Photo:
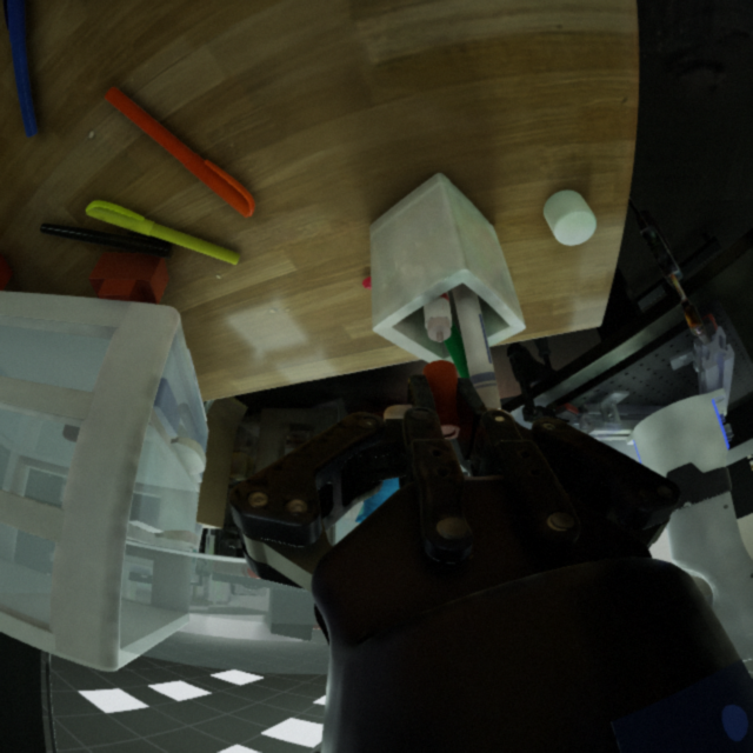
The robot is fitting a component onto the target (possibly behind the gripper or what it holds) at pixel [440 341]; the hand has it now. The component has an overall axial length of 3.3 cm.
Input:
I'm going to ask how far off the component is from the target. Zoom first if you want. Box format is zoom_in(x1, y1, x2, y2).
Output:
zoom_in(370, 310, 520, 460)
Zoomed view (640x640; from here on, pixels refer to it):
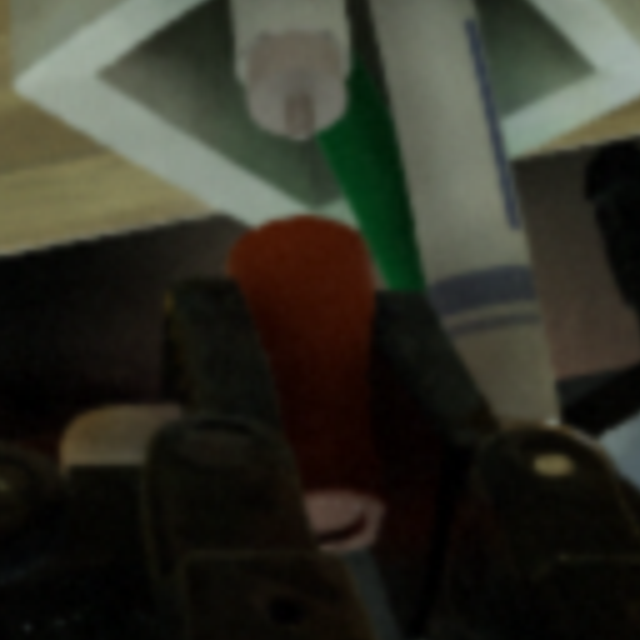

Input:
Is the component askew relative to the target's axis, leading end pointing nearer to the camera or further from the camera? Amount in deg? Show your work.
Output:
If it were straight, the component would be seen about 60° from end-on
It's seen about 53° from end-on
Its tail end leans 60 - 53 = 7° nearer to the camera, so its leading end points further from the camera
Answer: Further, 7 deg

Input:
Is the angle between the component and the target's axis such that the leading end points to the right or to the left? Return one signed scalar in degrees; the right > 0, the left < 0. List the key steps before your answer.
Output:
Leading end at (298, 259)
30 mm back along its center line: (321, 498)
If it were straight, that would be at (325, 514)
The difference has a component of 2.4 px to the left
At about 9.92 px/mm, that's 2.4 / 9.92 = 0.2 mm
Its tail end leans asin(0.2 / 30) = 0° that way
Answer: 0

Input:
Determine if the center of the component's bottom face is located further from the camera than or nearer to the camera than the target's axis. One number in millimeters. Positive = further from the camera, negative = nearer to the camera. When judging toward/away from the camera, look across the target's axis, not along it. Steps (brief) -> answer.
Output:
Leading end at (298, 259), target at (301, 136)
Gap along the axis ≈ 18.7 mm
Pushed straight on, it lands at (281, 121)
Its miss has a component of 17.6 px nearer to the camera
Scale that way ≈ 4.87 px/mm
Offset = 17.6 / 4.87 = 3.6 mm
Answer: -3.6
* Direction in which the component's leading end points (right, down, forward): [0.02, -0.80, 0.60]
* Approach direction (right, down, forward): [-0.01, -0.87, 0.50]
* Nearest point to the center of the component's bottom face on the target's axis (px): (319, 273)
